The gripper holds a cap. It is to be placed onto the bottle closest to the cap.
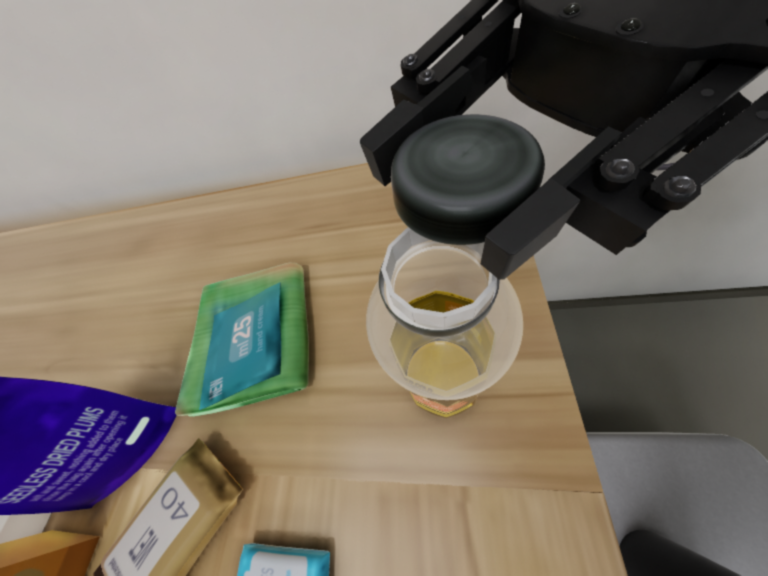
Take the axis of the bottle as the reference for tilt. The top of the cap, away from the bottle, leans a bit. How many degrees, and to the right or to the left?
2° to the right

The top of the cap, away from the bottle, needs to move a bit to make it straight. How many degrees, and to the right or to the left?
2° to the left

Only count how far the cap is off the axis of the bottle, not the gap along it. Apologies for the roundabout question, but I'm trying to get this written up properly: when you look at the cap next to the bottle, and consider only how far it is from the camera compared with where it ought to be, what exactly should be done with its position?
Move it closer to the camera

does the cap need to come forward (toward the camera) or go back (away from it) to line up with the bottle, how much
forward, 21 mm

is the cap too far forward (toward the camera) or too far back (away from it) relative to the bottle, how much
too far back, 21 mm

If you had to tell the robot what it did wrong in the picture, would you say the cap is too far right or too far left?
I'd say it's too far right.
